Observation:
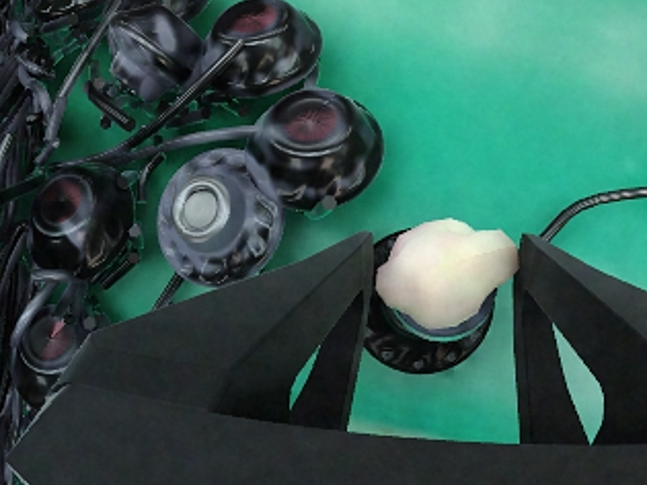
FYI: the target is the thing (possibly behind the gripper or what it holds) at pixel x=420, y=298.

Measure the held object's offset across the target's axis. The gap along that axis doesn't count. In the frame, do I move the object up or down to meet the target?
down

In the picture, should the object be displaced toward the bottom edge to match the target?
Yes

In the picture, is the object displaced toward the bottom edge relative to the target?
No

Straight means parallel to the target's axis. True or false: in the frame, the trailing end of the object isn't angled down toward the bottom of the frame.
True

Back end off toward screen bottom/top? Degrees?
Toward screen top, 11°

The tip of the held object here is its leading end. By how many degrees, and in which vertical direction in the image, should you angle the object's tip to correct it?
11° up

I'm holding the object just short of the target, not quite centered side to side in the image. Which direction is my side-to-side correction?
Leftward.

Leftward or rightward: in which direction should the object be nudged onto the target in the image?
Leftward
